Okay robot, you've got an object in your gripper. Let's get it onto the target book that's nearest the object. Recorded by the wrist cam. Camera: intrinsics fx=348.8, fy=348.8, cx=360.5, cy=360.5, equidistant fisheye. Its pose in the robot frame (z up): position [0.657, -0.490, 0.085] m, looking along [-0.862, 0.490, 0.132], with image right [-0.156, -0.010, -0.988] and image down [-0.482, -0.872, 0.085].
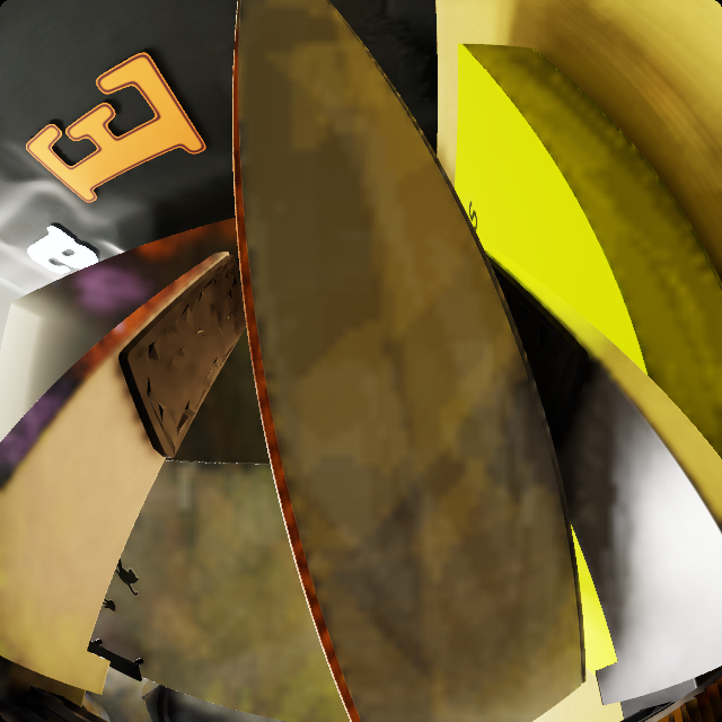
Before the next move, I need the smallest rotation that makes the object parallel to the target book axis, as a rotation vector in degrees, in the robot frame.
[-16, -20, 0]
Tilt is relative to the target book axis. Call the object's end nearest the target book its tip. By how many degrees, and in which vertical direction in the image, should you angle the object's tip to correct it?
2° down
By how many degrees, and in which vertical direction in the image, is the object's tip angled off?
2° up
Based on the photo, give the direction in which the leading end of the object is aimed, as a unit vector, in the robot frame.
[-0.33, 0.27, -0.90]
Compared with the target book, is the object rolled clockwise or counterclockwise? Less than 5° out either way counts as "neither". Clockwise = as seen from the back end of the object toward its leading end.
clockwise
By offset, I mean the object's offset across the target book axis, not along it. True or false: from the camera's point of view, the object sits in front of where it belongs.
True
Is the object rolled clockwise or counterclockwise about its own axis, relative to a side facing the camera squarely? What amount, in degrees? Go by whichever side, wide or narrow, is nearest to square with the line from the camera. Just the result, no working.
counterclockwise, 27°
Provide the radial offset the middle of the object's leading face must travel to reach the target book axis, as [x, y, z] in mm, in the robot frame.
[-21.3, -12.8, 0.0]
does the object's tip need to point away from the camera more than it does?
no
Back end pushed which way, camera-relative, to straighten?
Away from the camera.
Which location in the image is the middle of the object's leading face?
[343, 298]
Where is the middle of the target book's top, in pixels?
[502, 337]
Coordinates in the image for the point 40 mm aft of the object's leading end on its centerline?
[247, 310]
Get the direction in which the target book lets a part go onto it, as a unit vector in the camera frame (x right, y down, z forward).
[0.99, -0.08, -0.13]
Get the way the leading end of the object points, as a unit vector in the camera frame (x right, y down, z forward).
[0.94, -0.16, 0.30]
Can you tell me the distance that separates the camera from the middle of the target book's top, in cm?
16.0 cm
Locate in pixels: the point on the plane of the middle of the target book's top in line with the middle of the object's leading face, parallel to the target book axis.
[504, 284]
